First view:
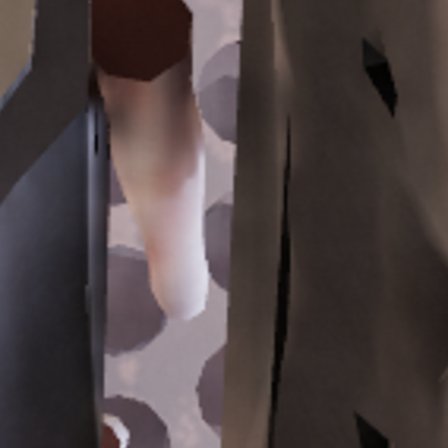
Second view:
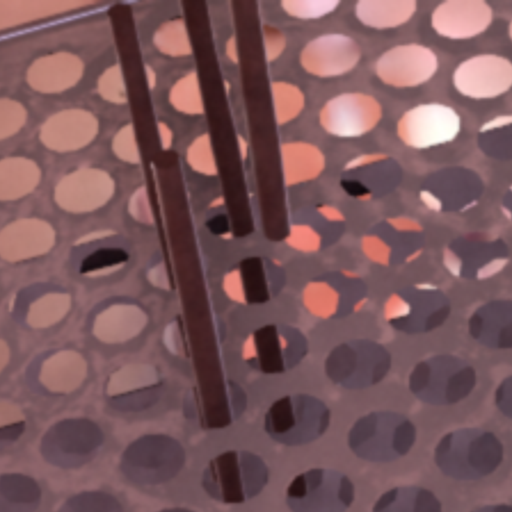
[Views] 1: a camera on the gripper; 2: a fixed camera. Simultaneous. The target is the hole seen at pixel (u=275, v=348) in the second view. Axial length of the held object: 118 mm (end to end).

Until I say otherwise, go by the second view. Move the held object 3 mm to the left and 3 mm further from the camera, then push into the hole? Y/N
No. Swing the held object's back end 2 deg to the left and 4 deg nearer to the camera, pivoting on its bottom. Then make that move, and push it straight in.
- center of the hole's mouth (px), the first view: (117, 300)
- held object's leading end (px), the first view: (182, 296)
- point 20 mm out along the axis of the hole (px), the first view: (116, 299)
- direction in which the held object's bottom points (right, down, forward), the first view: [0.01, 0.18, 0.98]
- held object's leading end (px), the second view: (277, 231)
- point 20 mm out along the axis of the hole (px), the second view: (254, 241)
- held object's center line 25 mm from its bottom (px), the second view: (254, 67)
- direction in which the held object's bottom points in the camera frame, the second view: [0.18, 0.66, 0.72]
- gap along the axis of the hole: 24 mm
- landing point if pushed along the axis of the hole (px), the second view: (302, 364)
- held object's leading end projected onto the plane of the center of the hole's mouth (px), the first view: (177, 297)
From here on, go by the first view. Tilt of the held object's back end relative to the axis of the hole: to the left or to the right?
left
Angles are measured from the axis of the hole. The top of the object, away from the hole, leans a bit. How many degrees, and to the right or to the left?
2° to the left
